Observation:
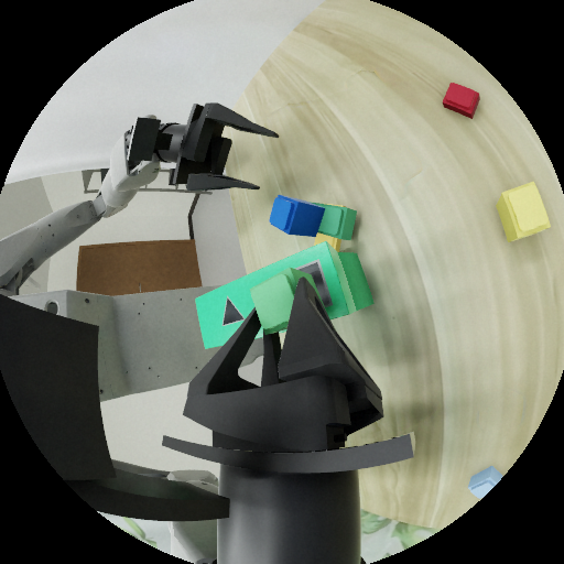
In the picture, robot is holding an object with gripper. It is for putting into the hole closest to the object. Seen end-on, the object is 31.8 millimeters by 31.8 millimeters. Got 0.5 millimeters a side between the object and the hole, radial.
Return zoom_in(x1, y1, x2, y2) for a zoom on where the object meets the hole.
zoom_in(220, 240, 360, 380)
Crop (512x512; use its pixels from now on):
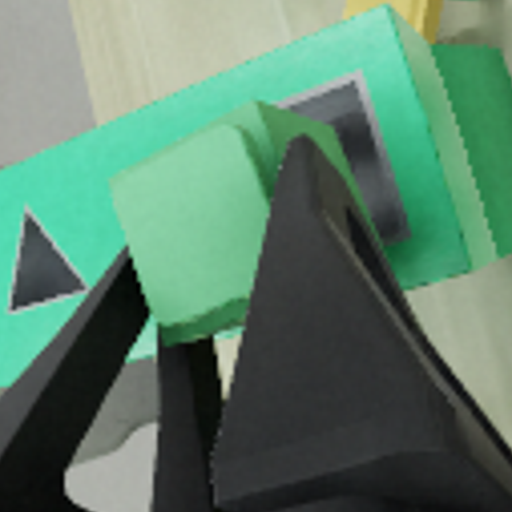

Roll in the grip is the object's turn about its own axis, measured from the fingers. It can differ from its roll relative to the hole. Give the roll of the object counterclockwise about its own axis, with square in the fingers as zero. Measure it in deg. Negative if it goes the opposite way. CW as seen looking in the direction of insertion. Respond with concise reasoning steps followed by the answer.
Across its leading end, its midline runs from (268, 157) to (323, 296)
Square in the fingers, that would run from (269, 157) to (322, 296)
So it's rolled about 0°
=> 0

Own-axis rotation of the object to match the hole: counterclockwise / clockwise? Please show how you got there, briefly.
Across its leading end, its midline runs from (268, 157) to (323, 296)
Matched to the hole, that would run from (276, 154) to (315, 299)
So it's rolled about 7° counterclockwise
=> Clockwise

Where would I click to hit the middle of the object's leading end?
(295, 226)

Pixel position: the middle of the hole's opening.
(307, 179)

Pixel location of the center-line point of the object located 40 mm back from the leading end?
(203, 227)

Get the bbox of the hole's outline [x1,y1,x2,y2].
[222, 80, 401, 274]

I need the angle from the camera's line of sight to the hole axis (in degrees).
22°

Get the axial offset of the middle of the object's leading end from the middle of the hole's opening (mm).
1.5 mm

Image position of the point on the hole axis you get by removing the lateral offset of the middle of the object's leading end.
(304, 179)

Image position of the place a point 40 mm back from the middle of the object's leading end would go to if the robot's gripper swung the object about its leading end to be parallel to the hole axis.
(201, 228)

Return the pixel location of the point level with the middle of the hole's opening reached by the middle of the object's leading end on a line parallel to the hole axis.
(298, 225)
